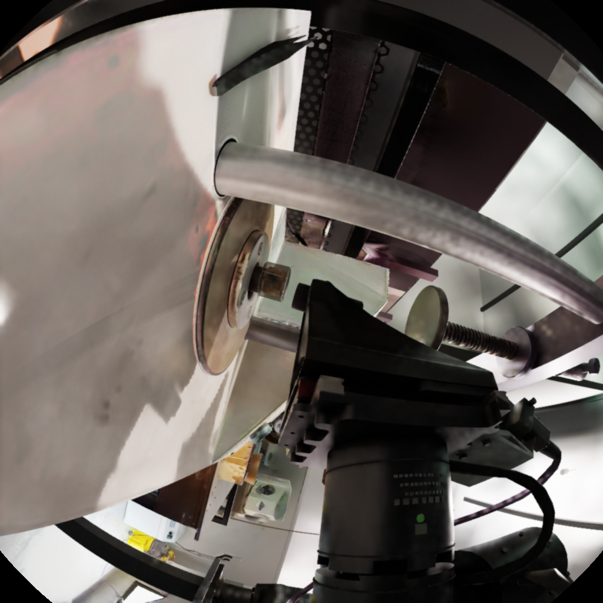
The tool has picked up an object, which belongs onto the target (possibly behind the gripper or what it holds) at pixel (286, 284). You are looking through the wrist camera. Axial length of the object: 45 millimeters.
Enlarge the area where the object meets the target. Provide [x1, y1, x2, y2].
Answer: [240, 240, 340, 340]
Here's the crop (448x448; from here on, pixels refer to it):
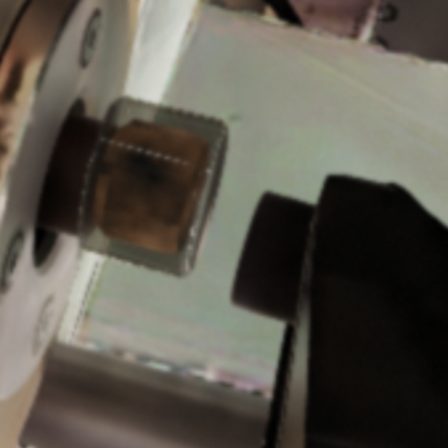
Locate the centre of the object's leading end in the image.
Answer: (246, 247)
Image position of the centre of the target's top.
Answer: (209, 201)
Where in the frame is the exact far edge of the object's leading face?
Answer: (250, 248)
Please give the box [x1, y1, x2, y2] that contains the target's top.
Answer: [188, 123, 230, 278]
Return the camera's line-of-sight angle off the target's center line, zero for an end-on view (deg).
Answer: 85.3
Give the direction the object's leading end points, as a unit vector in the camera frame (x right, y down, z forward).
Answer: [-0.96, -0.29, 0.04]
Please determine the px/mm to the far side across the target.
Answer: 0.6
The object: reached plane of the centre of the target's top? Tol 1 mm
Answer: no
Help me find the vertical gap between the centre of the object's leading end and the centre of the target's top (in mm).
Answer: 7
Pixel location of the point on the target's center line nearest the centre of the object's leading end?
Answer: (256, 213)
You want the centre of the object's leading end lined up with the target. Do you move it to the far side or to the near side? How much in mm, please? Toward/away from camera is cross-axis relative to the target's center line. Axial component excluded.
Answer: Hard to tell from this view: probably between 4 mm to the near side and 16 mm to the far side. I'd look again from closer, or from another side.
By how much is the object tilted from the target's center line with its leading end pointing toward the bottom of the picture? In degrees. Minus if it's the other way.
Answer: -1.9
